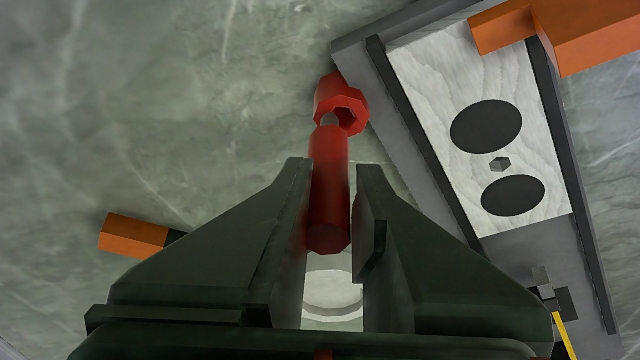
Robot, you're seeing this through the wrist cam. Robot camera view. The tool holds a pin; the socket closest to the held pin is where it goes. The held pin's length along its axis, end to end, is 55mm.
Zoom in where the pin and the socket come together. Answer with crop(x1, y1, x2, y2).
crop(280, 100, 380, 200)
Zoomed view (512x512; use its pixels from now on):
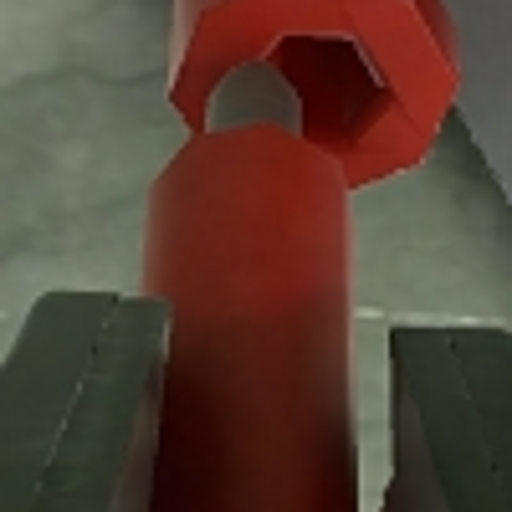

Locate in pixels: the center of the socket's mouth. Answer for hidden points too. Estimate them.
(313, 92)

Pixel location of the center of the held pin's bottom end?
(255, 82)

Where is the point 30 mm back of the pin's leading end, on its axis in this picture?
(245, 385)

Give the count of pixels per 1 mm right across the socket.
15.1

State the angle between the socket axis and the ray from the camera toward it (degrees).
38°

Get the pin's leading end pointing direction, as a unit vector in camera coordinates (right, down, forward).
[0.03, -0.67, 0.74]

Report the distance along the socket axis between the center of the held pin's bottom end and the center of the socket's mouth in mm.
1.2 mm

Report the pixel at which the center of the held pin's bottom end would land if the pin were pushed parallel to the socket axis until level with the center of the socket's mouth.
(255, 71)

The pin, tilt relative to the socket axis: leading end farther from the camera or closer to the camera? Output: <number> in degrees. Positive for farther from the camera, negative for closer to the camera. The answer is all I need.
3

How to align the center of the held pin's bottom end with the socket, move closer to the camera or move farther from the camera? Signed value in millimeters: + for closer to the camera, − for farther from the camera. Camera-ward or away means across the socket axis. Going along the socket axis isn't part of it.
-1.7

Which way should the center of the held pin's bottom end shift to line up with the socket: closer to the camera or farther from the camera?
farther
